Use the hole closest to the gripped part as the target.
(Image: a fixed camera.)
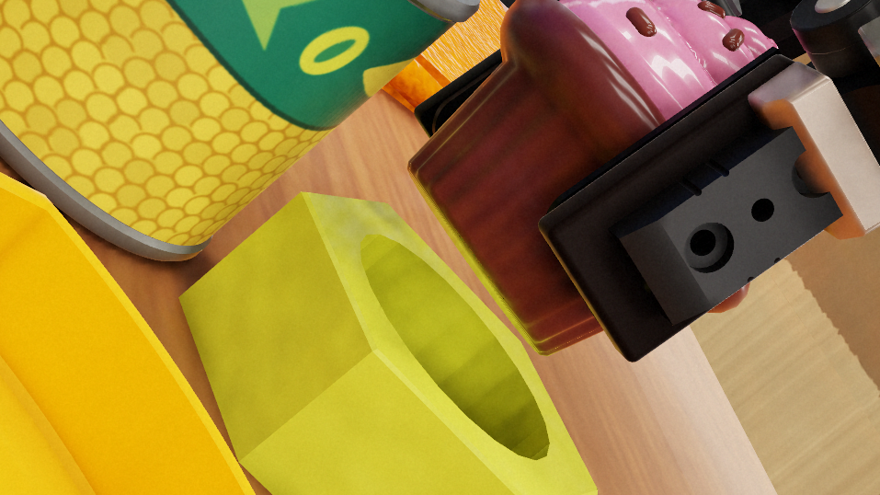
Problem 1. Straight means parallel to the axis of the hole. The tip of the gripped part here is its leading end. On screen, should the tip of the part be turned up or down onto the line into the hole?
down

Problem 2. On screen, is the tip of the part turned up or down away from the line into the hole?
up

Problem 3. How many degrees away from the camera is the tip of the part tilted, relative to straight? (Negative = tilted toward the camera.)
-17°

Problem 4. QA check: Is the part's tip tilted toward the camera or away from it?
The tip is tilted 17° toward the camera.

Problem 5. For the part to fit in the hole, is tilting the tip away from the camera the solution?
Yes

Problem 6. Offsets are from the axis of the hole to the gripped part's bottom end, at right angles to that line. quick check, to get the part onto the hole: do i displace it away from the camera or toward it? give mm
away from the camera, 5.4 mm

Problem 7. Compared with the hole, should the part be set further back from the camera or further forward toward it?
Further back

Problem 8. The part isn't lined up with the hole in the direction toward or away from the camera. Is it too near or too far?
Too near

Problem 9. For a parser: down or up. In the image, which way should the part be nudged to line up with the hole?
down

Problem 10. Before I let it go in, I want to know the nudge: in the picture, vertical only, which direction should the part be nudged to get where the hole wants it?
Down

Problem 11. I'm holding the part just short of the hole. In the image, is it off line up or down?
up
